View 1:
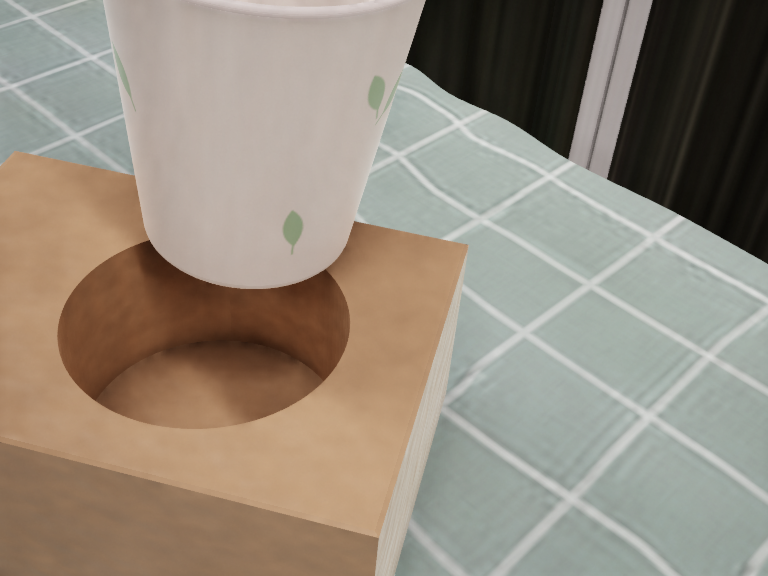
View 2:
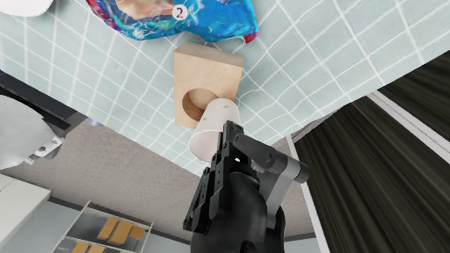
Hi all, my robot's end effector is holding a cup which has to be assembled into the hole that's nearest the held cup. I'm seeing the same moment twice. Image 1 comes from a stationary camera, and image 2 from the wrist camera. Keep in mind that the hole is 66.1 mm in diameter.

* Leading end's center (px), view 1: x=247, y=226
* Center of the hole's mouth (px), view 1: x=206, y=319
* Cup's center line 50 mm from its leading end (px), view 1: x=260, y=49
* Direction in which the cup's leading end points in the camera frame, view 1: [-0.14, 0.74, 0.65]
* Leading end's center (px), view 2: x=222, y=110
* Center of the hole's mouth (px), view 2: x=202, y=106
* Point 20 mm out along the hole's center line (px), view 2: x=199, y=114
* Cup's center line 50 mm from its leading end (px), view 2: x=219, y=133
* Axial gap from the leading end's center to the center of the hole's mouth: 2 mm
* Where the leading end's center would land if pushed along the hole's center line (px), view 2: x=222, y=110
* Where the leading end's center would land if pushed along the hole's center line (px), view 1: x=247, y=231
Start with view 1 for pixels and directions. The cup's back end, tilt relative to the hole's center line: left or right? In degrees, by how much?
Right, 4°
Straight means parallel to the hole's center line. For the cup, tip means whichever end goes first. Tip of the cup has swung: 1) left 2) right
1
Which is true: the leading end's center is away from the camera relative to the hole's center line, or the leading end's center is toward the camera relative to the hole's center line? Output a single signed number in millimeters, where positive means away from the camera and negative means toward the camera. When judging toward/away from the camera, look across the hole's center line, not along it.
32
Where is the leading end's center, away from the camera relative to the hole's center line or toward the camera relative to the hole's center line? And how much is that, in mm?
Away, 32 mm
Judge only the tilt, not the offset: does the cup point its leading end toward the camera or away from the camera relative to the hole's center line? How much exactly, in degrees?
Away, 1°
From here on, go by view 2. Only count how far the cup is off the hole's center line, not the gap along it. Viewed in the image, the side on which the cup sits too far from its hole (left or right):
Right
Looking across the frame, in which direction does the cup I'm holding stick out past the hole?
To the right.
